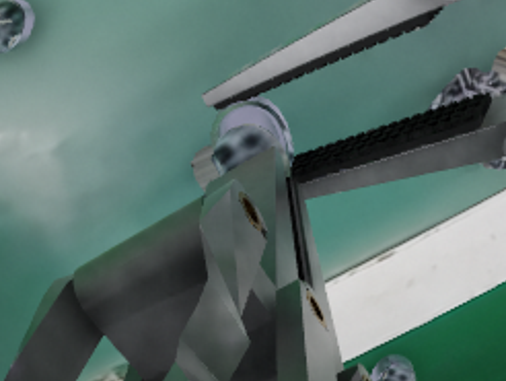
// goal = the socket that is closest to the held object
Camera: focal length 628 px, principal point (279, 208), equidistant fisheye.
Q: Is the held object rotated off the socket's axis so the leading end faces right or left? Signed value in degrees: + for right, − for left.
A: -0.4

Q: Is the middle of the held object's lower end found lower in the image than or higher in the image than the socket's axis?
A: Lower

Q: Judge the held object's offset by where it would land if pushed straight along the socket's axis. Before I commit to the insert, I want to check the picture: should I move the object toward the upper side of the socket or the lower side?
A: Move it toward the upper side in the picture.
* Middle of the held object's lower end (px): (252, 163)
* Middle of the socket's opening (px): (252, 145)
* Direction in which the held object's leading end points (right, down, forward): [-0.03, -0.42, 0.91]
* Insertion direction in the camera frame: [-0.03, -0.31, 0.95]

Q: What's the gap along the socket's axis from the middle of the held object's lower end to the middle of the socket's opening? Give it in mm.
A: Hard to tell when looking along the axis: probably 0 to 19 mm. A side view would settle it.
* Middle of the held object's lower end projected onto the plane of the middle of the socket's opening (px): (252, 157)
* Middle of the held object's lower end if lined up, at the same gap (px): (252, 151)
